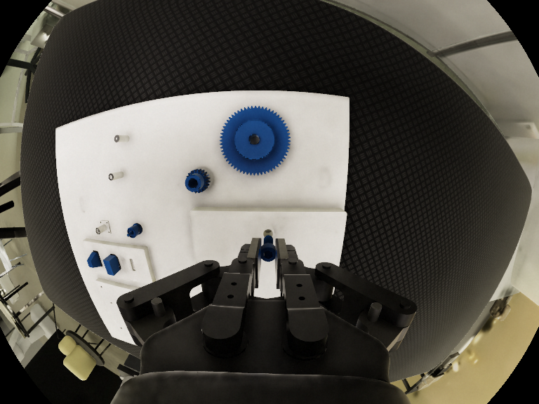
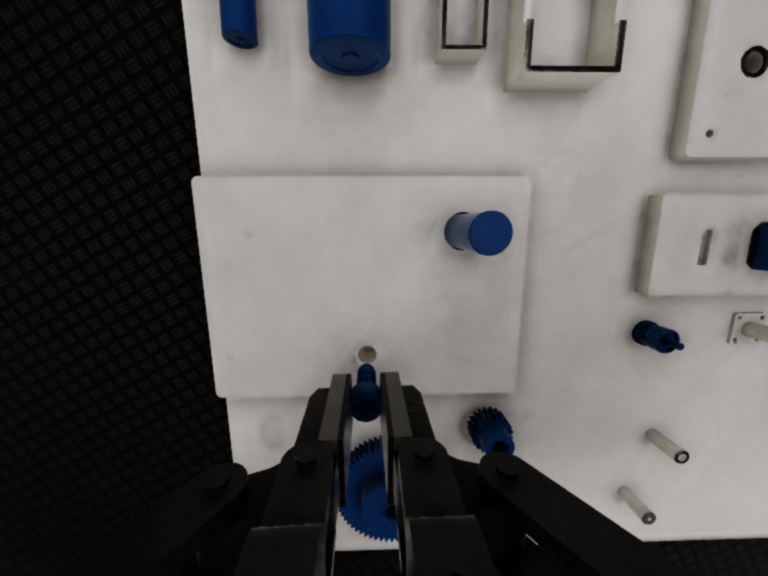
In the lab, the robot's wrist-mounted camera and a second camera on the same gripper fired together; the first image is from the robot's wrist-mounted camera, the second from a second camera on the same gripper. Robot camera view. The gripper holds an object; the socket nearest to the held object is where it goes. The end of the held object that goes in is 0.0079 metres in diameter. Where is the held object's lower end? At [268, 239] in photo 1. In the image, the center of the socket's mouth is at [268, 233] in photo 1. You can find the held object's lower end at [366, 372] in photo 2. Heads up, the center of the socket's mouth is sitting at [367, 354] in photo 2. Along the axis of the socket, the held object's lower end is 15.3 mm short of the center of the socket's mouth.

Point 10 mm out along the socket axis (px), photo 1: [268, 238]
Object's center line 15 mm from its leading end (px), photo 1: [268, 247]
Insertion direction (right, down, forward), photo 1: [-0.02, -0.24, 0.97]
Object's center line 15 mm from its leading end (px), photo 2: [366, 389]
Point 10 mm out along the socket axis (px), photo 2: [366, 363]
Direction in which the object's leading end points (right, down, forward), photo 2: [-0.05, -0.19, 0.98]
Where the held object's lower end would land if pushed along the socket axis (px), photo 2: [367, 357]
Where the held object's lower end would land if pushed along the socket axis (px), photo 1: [268, 232]
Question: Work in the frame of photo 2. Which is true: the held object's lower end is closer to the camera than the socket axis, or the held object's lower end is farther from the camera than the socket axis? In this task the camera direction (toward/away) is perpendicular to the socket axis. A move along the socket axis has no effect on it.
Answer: Farther
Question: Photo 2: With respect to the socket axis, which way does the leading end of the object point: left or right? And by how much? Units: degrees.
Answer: 1.1 degrees left
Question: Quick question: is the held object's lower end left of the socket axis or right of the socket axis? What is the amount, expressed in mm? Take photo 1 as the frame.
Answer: 0.0 mm
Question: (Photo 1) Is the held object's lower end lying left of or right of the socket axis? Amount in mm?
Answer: 0.0 mm
